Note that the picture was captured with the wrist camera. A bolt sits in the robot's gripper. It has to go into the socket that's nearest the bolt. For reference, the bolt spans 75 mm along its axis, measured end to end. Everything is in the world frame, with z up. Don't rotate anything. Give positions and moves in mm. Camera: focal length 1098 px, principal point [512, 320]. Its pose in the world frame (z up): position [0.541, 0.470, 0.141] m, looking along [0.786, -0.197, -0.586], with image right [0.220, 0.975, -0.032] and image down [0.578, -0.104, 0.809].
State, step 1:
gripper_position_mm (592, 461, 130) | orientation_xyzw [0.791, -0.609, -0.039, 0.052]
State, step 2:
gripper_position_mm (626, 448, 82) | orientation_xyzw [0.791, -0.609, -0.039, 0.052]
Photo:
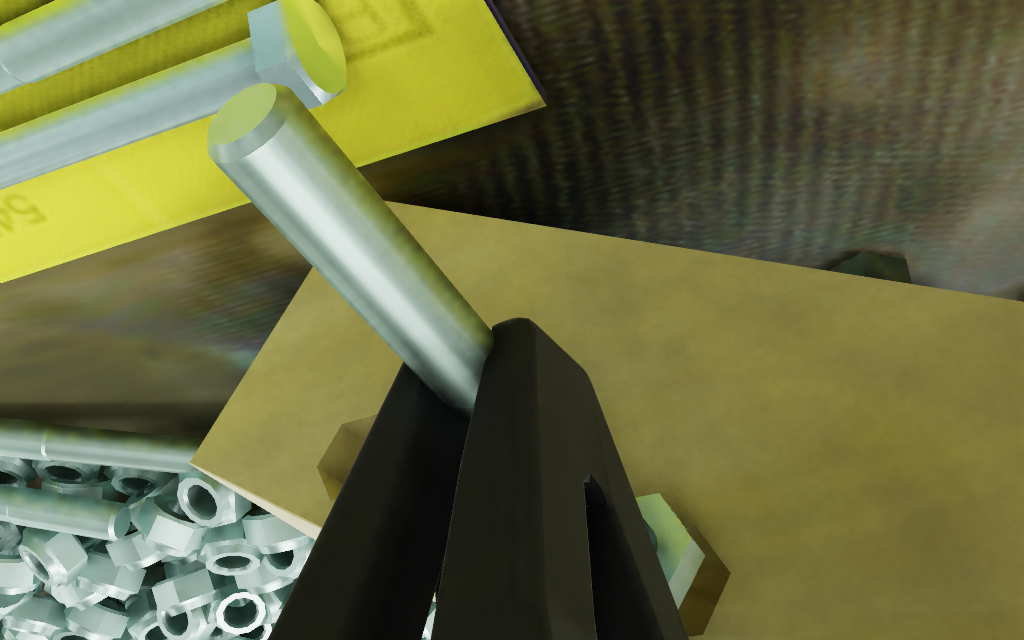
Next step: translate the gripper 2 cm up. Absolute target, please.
(626, 448, 102)
